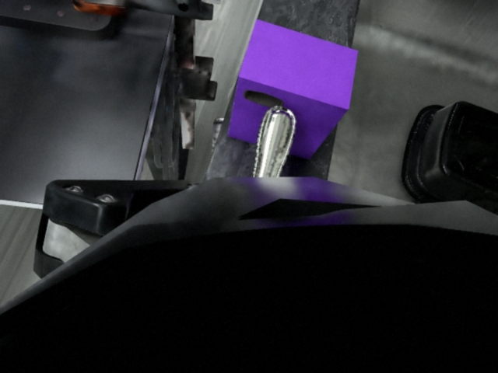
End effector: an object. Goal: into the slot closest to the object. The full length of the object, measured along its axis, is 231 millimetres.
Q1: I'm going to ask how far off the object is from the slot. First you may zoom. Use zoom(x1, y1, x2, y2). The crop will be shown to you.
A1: zoom(230, 50, 350, 170)
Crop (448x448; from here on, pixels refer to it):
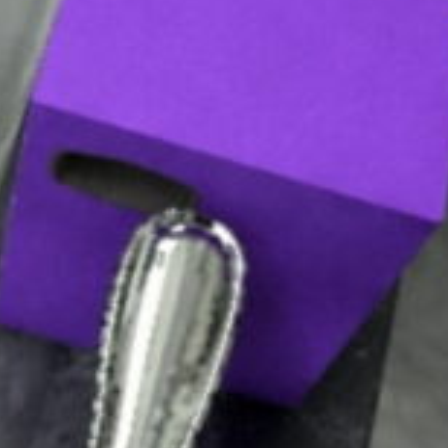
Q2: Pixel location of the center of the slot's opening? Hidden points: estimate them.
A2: (124,184)
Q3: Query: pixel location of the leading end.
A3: (195,217)
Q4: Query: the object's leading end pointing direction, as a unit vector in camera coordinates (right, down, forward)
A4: [0.25, -0.94, 0.23]
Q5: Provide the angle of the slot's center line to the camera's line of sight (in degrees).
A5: 54°
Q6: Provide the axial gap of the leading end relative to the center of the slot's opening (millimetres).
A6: 2 mm
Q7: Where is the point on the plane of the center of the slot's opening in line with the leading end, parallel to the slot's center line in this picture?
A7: (198,208)
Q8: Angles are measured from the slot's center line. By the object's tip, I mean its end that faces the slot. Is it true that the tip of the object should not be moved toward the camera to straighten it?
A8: Yes
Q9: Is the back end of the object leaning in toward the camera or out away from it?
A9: away
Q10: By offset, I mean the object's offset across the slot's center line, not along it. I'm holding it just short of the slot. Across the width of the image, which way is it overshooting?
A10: To the right.
